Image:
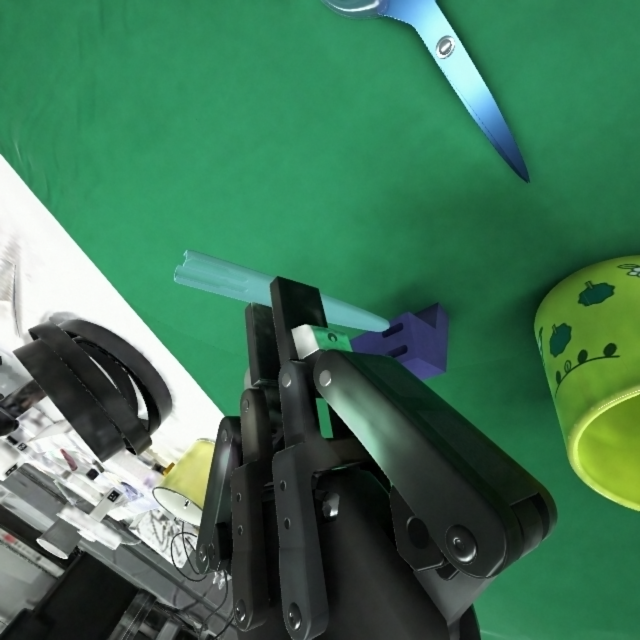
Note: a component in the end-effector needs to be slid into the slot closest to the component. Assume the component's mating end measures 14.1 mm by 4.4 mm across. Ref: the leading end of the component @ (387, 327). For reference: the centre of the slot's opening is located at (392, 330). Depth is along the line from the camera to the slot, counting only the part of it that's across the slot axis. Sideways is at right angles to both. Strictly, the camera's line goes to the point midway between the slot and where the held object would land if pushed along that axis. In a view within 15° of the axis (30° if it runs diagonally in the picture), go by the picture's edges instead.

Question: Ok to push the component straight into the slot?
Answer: No. Tilt the component's rear end 8.6 degrees up in the image, pivoting on its leading end. Turn it 3.1 degrees clockwise, as seen from its rear end. Shift the component 0.8 mm toward the camera. Then push it straight in.
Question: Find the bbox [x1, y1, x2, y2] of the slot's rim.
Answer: [382, 322, 403, 338]
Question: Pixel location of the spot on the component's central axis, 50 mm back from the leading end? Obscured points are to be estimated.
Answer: (318, 306)
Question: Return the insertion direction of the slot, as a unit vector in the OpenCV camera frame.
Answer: [0.73, 0.35, 0.59]
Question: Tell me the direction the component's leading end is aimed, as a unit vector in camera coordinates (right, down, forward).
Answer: [0.78, 0.21, 0.59]
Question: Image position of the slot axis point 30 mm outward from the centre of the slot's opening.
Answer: (357, 311)
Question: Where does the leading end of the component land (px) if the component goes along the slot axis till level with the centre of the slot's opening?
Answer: (391, 329)
